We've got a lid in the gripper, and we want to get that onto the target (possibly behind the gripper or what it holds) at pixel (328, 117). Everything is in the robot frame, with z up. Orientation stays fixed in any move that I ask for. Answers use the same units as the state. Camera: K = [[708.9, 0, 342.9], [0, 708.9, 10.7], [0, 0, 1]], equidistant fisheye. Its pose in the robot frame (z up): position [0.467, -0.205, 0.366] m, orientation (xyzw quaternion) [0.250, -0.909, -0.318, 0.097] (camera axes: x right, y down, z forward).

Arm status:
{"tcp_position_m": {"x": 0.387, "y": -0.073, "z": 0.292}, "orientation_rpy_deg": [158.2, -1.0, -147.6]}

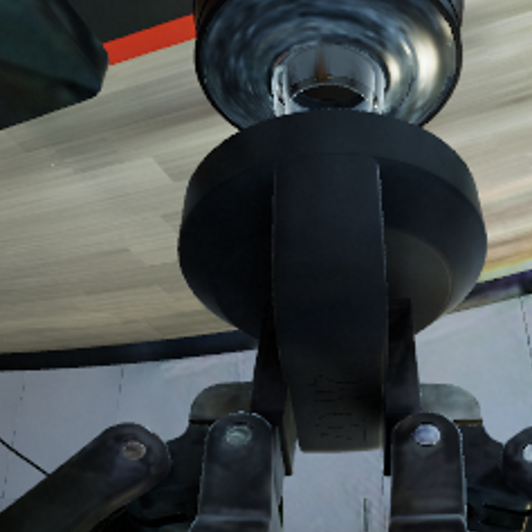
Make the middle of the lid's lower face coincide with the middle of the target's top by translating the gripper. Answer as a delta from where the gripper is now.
{"x": 0.007, "y": -0.011, "z": -0.024}

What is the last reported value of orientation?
[158.2, -1.0, -147.6]

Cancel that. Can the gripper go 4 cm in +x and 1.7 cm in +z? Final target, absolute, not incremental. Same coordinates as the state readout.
{"x": 0.427, "y": -0.073, "z": 0.309}
